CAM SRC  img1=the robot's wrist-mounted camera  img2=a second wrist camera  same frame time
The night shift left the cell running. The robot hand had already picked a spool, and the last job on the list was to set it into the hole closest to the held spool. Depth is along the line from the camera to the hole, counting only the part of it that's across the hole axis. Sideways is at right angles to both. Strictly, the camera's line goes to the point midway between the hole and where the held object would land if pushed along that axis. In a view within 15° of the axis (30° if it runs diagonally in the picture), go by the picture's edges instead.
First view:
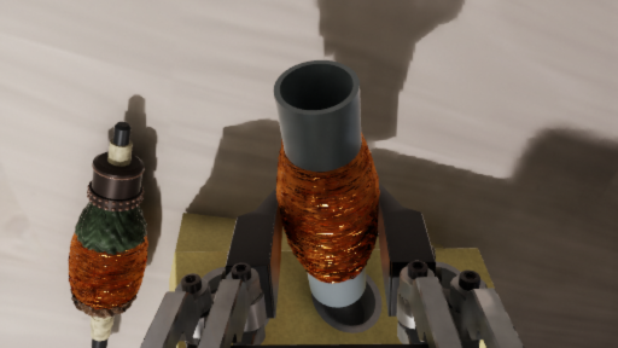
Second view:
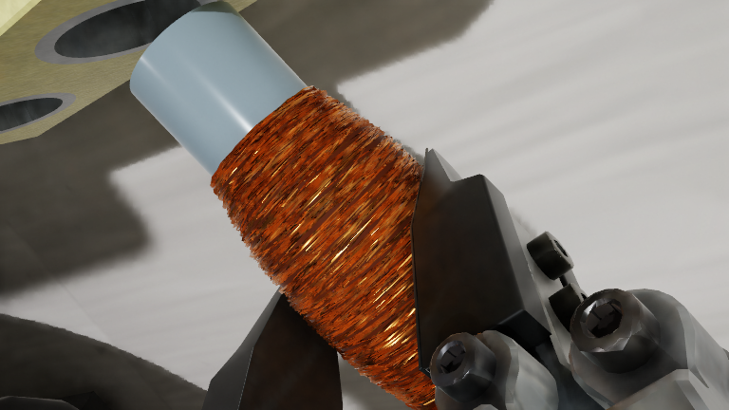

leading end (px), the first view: x=337, y=281
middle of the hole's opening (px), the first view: x=347, y=296
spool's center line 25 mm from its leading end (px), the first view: x=334, y=249
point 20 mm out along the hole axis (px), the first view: x=363, y=275
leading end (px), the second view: x=184, y=51
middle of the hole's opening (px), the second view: x=131, y=29
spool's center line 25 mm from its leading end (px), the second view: x=276, y=149
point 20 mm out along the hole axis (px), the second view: x=176, y=130
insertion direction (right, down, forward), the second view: [-0.37, -0.92, -0.15]
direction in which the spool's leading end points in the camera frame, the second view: [-0.68, -0.73, -0.04]
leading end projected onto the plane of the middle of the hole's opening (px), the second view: x=168, y=14
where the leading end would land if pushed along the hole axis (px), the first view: x=332, y=289
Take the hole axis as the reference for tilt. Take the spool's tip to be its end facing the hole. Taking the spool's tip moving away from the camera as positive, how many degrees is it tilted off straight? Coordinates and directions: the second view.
10.6°
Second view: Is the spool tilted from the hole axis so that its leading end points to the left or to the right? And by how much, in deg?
19.4° left
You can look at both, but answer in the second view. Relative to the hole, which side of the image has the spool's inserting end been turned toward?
Left
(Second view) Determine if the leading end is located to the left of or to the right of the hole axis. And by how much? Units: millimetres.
7.2 mm right
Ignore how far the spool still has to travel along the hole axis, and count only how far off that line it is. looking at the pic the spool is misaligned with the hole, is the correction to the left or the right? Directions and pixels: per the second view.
to the left
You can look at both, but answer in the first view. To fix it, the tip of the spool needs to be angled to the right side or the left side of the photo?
It needs to be angled to the left side.
